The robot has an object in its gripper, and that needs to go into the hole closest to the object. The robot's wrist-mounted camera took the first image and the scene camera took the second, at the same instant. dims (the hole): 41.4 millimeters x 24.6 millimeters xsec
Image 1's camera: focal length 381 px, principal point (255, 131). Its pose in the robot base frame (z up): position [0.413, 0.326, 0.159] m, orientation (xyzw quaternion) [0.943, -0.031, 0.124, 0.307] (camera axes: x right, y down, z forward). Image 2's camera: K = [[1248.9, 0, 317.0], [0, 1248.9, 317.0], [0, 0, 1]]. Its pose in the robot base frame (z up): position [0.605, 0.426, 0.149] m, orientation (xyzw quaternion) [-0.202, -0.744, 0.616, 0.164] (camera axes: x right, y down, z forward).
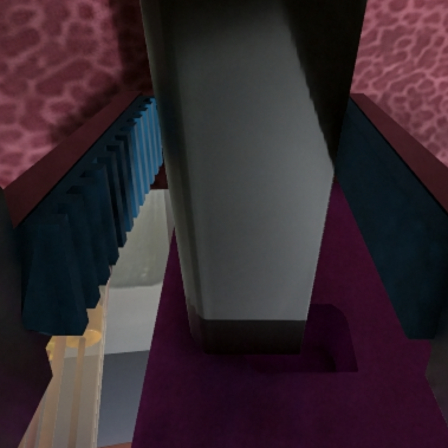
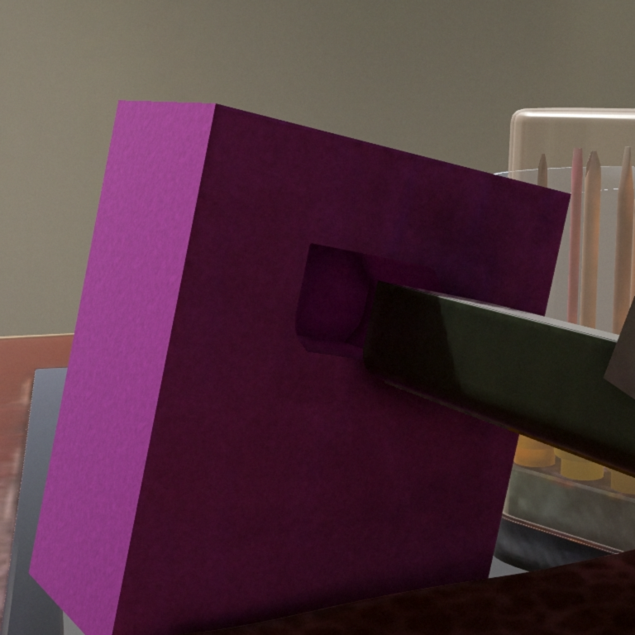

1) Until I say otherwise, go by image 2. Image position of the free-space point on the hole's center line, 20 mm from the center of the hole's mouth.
(422, 322)
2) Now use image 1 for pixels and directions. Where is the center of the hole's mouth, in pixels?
(295, 336)
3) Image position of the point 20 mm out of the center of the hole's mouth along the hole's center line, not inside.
(300, 307)
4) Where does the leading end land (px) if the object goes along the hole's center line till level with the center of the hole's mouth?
(244, 323)
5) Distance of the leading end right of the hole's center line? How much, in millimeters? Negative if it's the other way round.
-19
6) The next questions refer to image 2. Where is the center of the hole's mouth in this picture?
(374, 308)
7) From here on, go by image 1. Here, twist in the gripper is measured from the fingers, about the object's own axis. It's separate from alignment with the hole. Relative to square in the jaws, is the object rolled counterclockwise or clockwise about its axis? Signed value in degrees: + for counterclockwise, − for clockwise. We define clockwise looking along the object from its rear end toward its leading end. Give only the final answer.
0
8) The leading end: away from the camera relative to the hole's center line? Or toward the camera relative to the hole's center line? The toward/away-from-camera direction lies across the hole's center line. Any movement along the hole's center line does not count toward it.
Away
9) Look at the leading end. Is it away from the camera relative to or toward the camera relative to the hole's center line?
Away
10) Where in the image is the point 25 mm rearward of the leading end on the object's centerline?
(245, 285)
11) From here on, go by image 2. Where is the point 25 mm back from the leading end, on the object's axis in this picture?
(497, 359)
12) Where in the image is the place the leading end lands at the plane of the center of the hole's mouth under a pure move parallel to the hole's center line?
(433, 339)
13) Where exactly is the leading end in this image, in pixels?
(433, 339)
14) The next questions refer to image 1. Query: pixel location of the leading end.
(244, 323)
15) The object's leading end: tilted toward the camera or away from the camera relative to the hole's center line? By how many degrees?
0 degrees
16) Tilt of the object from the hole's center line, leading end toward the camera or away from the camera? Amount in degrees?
0 degrees
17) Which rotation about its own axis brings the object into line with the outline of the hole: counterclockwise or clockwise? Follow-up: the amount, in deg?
1 degree counterclockwise
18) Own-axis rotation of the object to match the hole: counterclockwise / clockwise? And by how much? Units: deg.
1 degree counterclockwise
